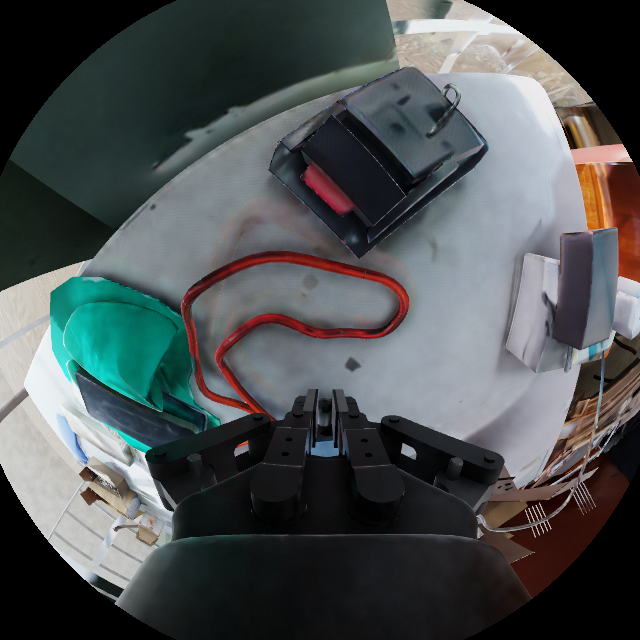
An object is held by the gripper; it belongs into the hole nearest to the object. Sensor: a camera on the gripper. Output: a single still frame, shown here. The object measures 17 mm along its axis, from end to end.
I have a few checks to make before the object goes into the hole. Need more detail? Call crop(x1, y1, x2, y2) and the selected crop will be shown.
crop(270, 370, 370, 470)
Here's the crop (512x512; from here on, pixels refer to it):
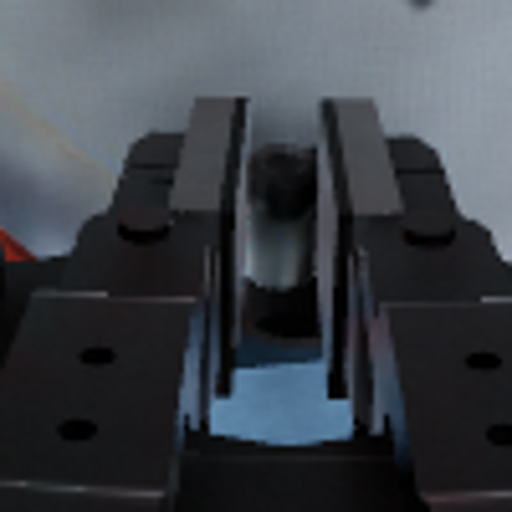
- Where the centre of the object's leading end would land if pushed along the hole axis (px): (279, 286)
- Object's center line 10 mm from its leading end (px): (281, 211)
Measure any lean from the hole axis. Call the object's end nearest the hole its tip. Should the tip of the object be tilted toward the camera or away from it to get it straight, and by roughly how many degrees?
Away from the camera, 9°
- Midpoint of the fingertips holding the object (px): (282, 191)
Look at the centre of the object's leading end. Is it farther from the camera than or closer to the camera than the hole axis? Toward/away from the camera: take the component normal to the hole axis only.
Farther
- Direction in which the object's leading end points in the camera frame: [-0.02, 0.97, 0.23]
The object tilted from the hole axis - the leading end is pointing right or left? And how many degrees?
0 degrees
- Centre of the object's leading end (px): (279, 272)
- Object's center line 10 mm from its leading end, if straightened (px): (281, 218)
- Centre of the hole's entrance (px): (294, 299)
